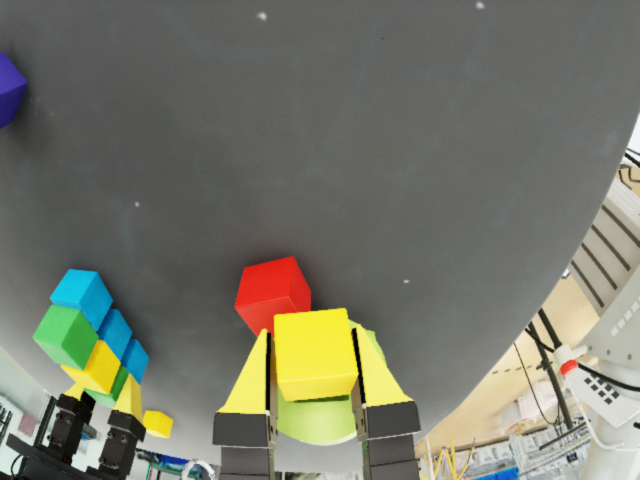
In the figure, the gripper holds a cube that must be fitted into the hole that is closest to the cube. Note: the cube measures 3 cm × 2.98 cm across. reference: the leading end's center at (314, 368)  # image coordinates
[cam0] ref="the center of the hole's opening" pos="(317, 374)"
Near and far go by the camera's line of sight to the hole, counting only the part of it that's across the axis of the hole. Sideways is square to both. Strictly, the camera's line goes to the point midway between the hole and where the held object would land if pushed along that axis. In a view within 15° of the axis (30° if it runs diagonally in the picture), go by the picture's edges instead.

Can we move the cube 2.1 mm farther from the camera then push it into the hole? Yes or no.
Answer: No. Tilt the cube's back end 7 deg left, pivoting on its leading end. Roll it 6 deg clockwise, as seen from its back end. Then make that move, and slide it straight in.

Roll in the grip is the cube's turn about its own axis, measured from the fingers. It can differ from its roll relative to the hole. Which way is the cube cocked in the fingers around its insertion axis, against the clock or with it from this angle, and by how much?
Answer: Against the clock, 6°

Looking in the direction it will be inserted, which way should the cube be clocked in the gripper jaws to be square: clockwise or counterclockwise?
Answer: Clockwise
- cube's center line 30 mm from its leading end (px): (313, 343)
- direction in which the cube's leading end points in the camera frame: [-0.01, 0.68, 0.74]
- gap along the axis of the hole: 17.2 mm
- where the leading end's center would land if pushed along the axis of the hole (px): (318, 377)
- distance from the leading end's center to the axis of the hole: 2.2 mm
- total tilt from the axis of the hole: 7 deg
